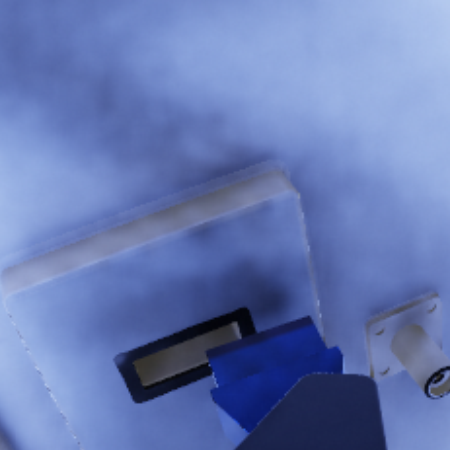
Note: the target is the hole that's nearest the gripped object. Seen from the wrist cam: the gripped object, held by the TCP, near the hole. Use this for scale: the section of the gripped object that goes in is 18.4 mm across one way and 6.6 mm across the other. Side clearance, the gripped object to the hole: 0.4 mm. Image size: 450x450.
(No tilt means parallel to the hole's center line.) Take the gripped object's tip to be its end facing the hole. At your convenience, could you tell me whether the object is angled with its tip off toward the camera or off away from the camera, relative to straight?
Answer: Toward
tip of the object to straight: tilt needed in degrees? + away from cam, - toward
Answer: +4°
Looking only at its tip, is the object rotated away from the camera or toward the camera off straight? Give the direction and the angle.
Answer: Toward the camera, 4°
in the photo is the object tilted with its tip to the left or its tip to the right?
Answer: right
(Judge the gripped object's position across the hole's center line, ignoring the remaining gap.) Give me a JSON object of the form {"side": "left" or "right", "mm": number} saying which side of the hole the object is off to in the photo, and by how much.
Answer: {"side": "right", "mm": 12}
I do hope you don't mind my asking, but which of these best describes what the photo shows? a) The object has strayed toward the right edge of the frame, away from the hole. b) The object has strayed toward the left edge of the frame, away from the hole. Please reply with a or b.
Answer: a
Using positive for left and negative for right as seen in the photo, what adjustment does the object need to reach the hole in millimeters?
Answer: +12 mm
